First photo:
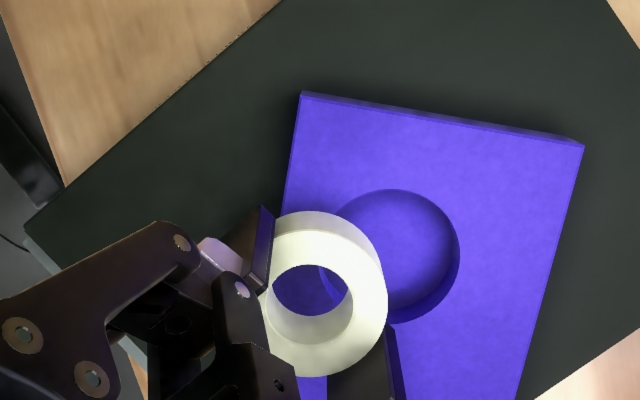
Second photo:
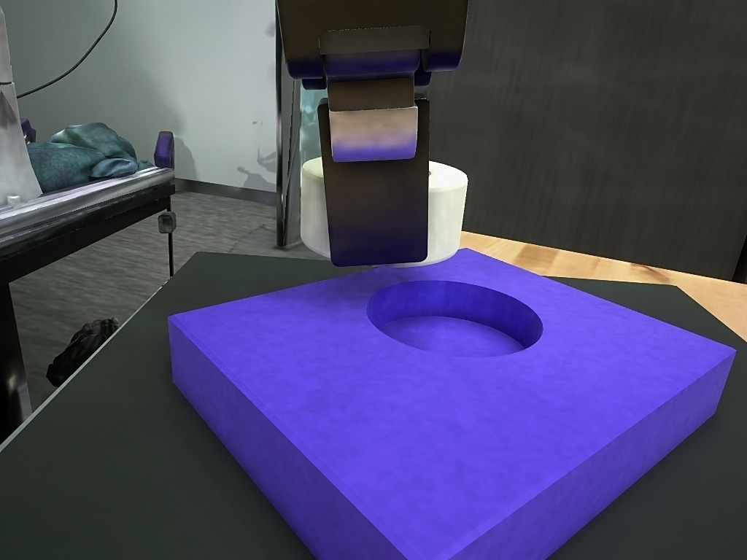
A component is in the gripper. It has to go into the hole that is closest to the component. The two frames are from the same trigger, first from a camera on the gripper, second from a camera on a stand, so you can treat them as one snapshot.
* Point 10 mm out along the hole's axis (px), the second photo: (457, 277)
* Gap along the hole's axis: 14.0 mm
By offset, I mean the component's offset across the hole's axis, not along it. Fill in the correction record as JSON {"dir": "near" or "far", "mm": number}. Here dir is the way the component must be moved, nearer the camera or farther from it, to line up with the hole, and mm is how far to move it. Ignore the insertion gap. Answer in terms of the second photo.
{"dir": "near", "mm": 12.7}
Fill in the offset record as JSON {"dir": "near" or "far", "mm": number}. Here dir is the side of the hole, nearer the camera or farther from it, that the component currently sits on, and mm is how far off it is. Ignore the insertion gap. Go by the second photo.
{"dir": "far", "mm": 12.7}
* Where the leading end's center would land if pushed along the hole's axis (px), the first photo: (311, 263)
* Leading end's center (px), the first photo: (310, 279)
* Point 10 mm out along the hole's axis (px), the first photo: (391, 269)
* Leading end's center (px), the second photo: (379, 240)
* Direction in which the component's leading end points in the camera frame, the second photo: [-0.07, 0.92, 0.38]
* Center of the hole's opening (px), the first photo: (388, 258)
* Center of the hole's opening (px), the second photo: (453, 313)
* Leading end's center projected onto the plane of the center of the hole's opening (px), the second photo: (376, 286)
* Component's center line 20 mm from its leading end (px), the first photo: (308, 306)
